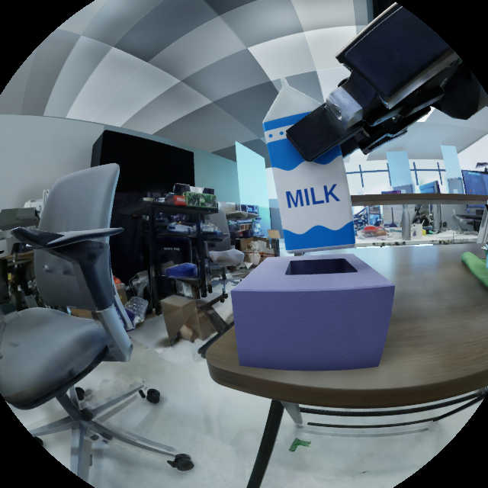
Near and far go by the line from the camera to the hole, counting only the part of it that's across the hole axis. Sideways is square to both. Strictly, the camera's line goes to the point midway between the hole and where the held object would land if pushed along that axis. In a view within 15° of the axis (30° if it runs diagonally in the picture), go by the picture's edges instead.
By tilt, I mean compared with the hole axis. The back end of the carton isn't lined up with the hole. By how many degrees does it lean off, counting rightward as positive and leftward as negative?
-4°

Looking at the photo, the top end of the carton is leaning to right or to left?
left

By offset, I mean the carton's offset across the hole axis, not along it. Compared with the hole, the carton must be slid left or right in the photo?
Left

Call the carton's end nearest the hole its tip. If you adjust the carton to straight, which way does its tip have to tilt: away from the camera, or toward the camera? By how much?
Toward the camera, 3 degrees

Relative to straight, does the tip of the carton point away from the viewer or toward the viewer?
away
